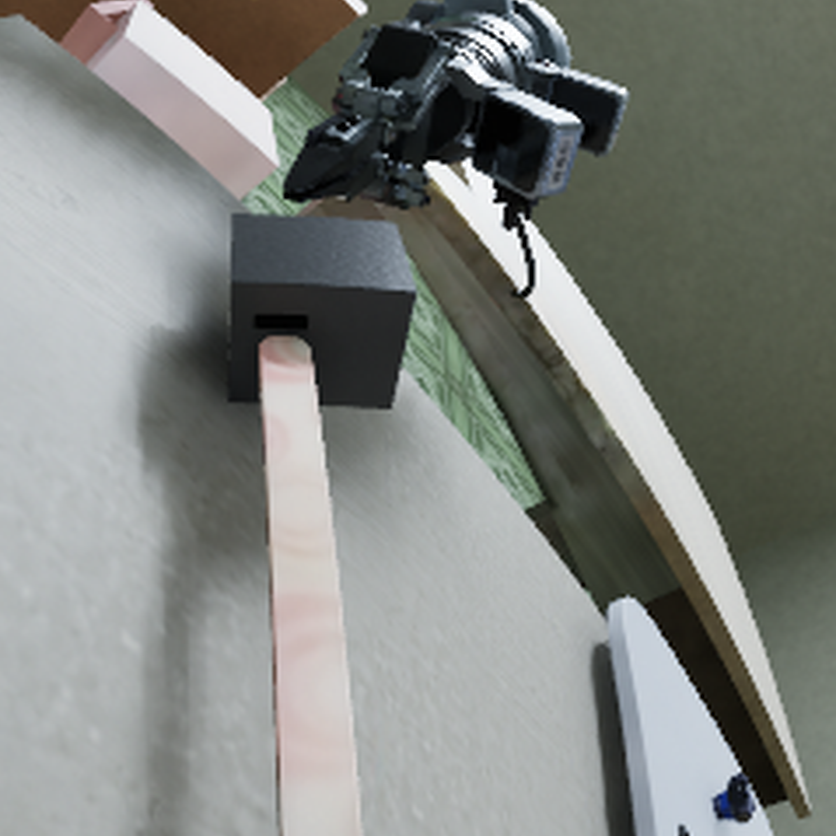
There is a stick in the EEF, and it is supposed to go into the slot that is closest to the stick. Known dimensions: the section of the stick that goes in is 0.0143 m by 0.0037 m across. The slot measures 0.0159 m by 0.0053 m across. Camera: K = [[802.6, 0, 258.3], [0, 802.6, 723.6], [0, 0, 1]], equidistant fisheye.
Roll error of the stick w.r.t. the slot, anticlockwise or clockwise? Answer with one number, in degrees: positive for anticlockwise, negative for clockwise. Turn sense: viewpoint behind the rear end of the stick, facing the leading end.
-2.5
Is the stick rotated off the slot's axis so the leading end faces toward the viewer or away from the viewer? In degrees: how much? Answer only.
away, 2.1°
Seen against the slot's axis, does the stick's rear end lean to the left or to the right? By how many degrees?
right, 0.5°
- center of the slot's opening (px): (281, 321)
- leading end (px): (283, 340)
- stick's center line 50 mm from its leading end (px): (292, 451)
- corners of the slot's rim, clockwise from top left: (253, 313), (309, 315), (307, 330), (253, 328)
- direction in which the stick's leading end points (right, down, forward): [-0.02, -0.87, 0.49]
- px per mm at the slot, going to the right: 3.5
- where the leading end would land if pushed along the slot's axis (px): (282, 326)
